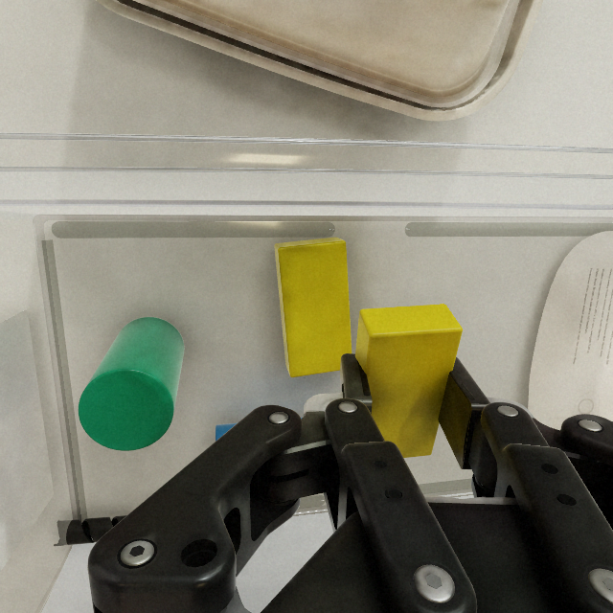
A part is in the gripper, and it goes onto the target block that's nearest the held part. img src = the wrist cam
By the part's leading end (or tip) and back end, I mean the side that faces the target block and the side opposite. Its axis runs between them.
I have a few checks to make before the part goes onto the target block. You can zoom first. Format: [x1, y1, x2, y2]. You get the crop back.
[180, 110, 540, 470]
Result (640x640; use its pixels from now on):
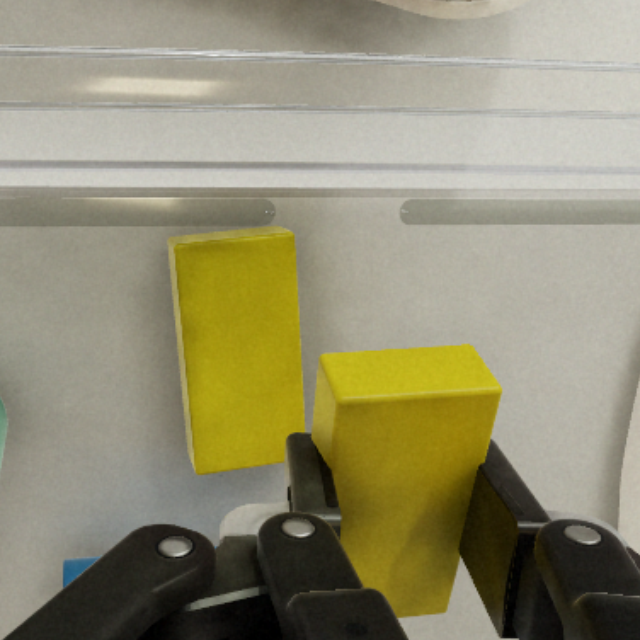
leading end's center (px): [377, 468]
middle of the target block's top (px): [244, 358]
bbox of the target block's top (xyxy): [173, 231, 308, 478]
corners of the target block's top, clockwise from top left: [173, 244], [296, 231], [308, 461], [195, 478]
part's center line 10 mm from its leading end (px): [391, 502]
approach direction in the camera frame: [-0.19, -0.26, 0.95]
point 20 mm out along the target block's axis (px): [263, 382]
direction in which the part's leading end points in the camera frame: [-0.13, -0.55, 0.82]
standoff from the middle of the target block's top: 44.5 mm
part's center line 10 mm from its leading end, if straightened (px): [396, 488]
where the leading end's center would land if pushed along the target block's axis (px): [313, 398]
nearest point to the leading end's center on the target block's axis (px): [292, 420]

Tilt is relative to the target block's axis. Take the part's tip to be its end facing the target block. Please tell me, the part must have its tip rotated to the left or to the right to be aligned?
To the left.

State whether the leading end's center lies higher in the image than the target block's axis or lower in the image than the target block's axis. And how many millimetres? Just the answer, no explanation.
11.7 mm lower

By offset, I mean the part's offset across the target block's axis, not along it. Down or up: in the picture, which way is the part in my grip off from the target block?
down

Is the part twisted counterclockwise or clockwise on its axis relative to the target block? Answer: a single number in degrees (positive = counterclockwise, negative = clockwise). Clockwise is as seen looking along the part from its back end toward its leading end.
-2.4

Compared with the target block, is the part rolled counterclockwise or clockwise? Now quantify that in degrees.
2.4° clockwise

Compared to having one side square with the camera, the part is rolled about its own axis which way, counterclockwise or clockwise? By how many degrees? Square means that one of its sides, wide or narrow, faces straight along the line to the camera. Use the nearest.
23.5° clockwise

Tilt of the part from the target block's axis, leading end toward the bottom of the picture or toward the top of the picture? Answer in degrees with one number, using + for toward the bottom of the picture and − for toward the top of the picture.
-18.2
